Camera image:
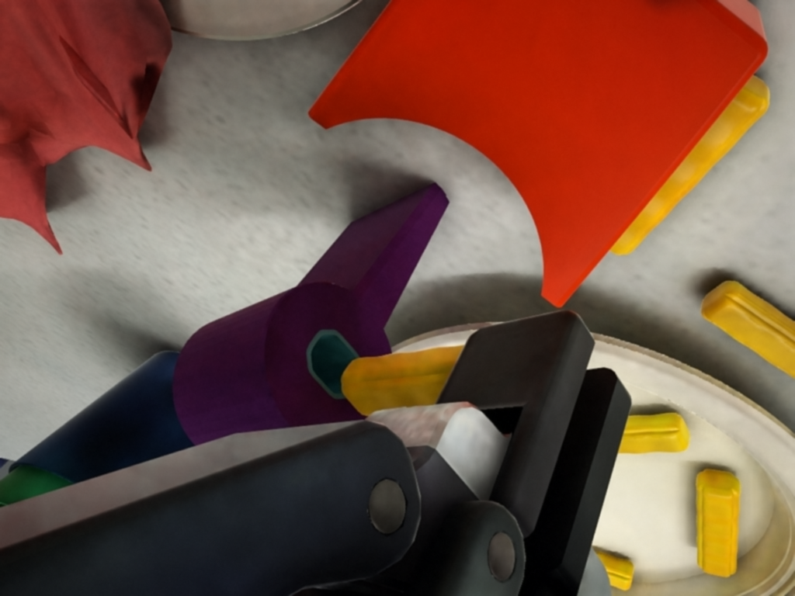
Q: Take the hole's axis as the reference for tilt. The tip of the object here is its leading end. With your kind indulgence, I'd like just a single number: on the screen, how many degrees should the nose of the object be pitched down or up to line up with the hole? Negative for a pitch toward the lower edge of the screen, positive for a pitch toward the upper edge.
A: -5°

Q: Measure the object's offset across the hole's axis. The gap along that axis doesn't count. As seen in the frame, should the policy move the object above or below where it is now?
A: Above

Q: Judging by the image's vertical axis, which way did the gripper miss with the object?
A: Down

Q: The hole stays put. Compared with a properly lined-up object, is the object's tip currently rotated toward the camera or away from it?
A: The tip is rotated 3° away from the camera.

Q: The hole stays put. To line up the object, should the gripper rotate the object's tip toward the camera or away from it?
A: Rotate the tip 3° toward the camera.

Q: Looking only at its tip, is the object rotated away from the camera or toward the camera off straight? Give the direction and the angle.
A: Away from the camera, 3°
